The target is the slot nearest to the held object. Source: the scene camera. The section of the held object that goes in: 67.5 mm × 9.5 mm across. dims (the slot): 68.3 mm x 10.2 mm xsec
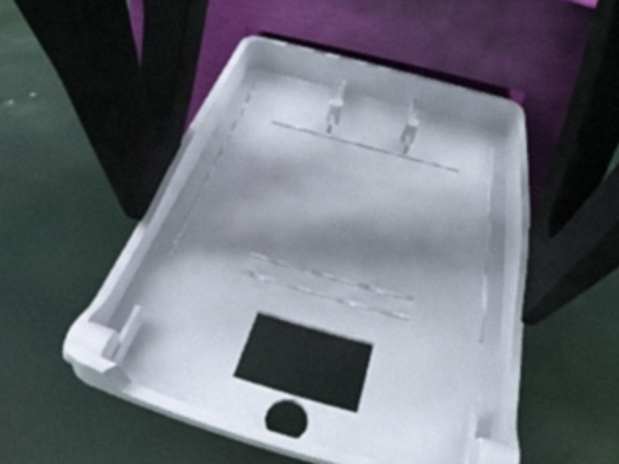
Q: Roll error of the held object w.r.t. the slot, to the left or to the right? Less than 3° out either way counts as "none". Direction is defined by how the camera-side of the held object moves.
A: none
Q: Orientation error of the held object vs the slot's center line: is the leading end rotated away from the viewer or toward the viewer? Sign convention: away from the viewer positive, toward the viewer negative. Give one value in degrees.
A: -4
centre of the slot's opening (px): [381, 76]
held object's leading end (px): [381, 82]
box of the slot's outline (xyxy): [241, 27, 526, 127]
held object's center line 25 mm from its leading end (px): [364, 152]
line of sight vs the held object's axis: 36°
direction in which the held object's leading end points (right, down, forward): [0.33, -0.60, 0.73]
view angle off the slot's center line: 31°
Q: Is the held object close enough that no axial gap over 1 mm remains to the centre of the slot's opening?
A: yes
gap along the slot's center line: 0.9 mm
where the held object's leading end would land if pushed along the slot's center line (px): [382, 80]
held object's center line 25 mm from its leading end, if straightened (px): [366, 146]
